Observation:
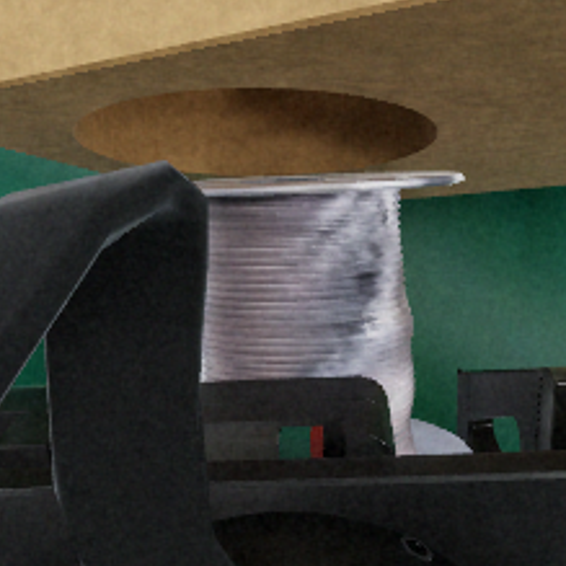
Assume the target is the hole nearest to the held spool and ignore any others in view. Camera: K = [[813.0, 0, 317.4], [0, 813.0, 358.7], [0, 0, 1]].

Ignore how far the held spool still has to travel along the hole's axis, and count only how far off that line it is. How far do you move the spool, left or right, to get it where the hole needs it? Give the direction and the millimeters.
5.4 mm left
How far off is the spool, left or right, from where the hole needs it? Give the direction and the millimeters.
5.4 mm right
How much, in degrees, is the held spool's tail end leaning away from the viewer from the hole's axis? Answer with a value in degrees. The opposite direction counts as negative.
12
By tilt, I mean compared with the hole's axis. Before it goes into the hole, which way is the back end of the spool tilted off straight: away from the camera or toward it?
The back end is tilted 12° away from the camera.
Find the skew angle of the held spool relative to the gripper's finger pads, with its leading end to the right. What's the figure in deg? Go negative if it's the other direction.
1
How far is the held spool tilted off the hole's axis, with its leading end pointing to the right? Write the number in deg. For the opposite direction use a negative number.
-2
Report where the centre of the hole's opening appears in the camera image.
(257, 141)
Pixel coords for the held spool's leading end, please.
(286, 177)
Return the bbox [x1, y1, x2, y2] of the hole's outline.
[72, 88, 437, 175]
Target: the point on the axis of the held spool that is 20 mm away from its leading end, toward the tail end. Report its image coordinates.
(290, 282)
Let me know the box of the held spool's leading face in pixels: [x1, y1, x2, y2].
[107, 171, 464, 186]
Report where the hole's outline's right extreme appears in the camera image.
(435, 141)
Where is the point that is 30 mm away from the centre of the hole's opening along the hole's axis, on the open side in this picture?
(259, 300)
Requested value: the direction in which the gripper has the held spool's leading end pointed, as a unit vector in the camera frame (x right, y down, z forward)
[-0.03, -0.97, -0.24]
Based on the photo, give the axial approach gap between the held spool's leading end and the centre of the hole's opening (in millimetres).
6.8 mm
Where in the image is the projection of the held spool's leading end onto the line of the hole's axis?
(257, 177)
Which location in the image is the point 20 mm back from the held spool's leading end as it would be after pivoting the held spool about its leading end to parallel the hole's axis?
(287, 283)
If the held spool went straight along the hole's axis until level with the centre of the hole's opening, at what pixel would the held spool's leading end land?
(286, 142)
